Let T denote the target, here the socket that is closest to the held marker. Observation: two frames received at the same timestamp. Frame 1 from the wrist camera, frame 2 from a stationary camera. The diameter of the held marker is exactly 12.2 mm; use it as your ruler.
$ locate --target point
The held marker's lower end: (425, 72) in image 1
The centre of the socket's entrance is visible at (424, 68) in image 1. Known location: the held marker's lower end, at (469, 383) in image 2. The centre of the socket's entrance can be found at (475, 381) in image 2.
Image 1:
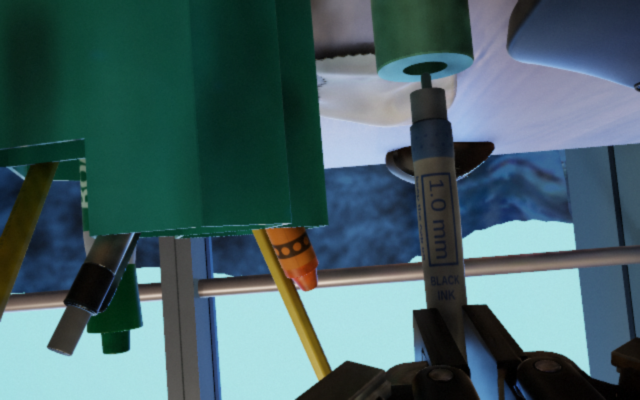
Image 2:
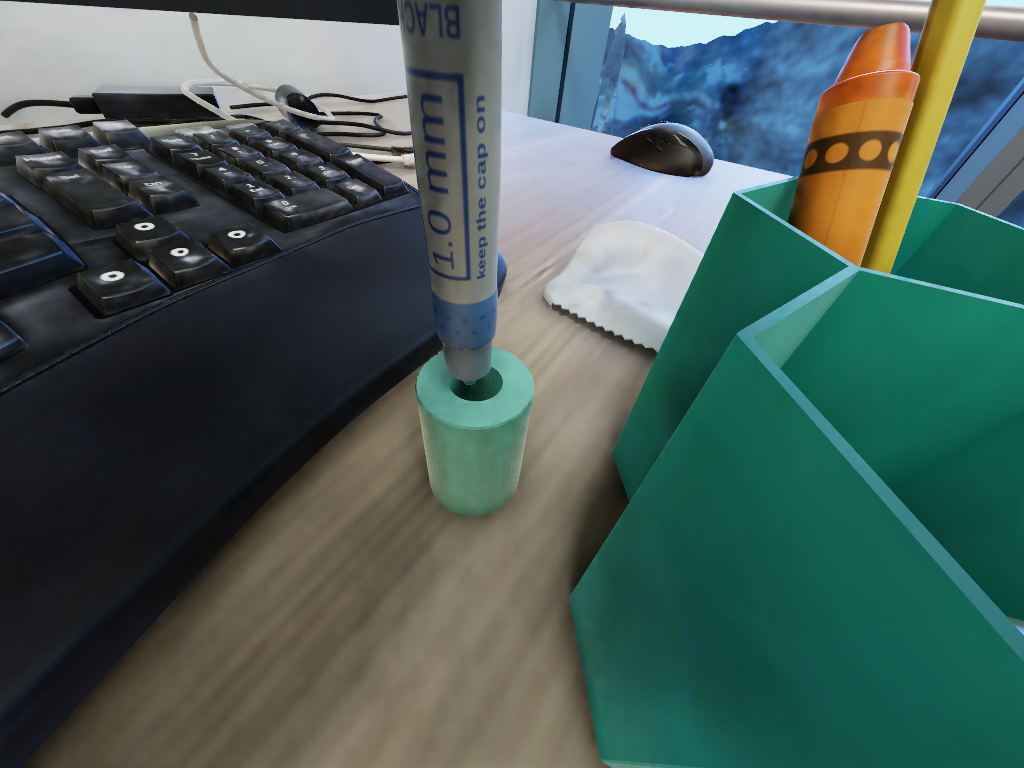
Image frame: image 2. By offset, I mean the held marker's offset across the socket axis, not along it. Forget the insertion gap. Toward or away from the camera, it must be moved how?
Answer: Away from the camera
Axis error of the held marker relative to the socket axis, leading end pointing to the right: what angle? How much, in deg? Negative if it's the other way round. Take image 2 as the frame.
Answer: 1.5
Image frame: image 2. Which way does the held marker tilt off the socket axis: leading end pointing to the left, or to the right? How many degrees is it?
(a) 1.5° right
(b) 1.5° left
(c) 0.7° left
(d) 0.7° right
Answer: a
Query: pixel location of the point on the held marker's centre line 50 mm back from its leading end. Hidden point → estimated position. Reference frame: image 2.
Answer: (457, 138)
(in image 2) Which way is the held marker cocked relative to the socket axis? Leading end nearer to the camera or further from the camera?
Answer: Further
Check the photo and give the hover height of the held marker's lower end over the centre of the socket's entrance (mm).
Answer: 2.0 mm
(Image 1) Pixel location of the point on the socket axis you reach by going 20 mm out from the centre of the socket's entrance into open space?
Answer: (431, 133)
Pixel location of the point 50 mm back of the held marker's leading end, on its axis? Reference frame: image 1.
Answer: (440, 239)
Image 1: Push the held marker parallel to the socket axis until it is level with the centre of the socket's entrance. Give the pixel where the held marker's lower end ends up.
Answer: (424, 65)
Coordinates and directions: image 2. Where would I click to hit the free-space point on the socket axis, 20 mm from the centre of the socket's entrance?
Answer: (476, 313)
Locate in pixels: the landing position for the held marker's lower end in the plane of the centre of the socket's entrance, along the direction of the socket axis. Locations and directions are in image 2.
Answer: (469, 389)
